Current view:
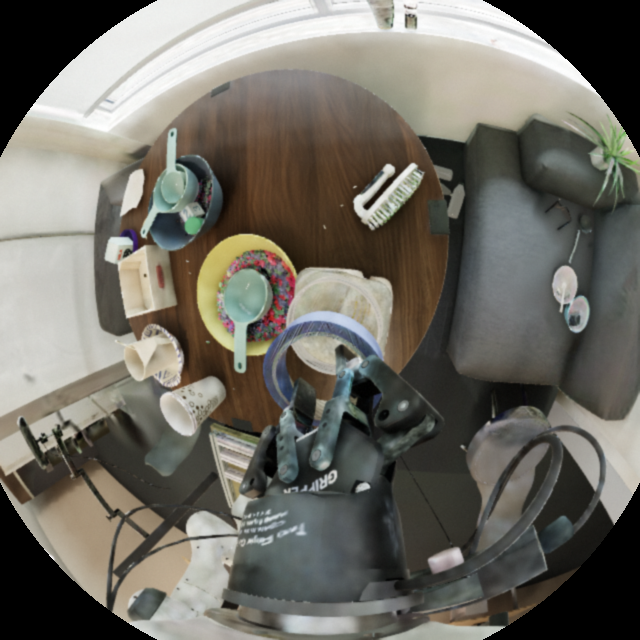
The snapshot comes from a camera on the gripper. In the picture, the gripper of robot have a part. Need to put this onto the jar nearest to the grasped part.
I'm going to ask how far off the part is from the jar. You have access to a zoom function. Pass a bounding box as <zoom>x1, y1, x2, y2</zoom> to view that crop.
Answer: <zoom>220, 200, 490, 470</zoom>
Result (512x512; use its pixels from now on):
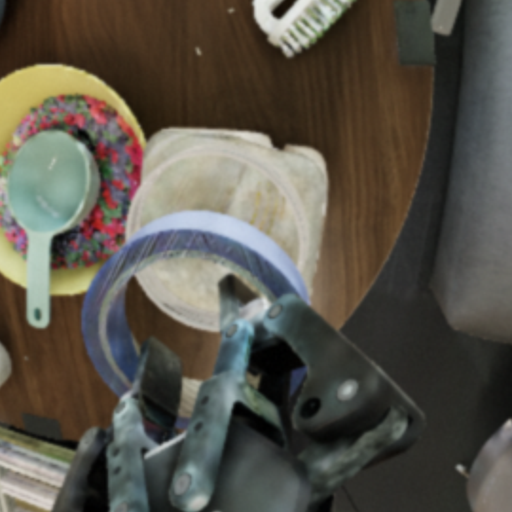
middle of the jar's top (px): [210, 244]
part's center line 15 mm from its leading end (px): [196, 330]
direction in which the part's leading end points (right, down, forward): [0.19, -0.30, 0.94]
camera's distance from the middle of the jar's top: 21.8 cm

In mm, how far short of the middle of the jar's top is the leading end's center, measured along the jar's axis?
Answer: Can't tell exactly from this far: probably 7 to 30 mm. A closer look would settle it.
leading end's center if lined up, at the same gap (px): [203, 251]
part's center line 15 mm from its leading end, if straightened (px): [193, 327]
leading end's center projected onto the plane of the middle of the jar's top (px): [208, 304]

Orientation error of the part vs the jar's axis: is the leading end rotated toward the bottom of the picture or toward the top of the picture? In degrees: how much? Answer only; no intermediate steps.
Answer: up, 6 deg

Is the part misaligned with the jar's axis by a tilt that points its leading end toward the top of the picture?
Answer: yes

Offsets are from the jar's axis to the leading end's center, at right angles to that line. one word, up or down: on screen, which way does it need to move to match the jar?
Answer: up

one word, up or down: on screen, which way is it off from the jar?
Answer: down

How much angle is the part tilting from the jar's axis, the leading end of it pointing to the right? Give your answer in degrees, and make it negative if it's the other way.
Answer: -5

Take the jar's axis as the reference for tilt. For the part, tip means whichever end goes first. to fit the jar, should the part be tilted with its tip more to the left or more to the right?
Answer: right
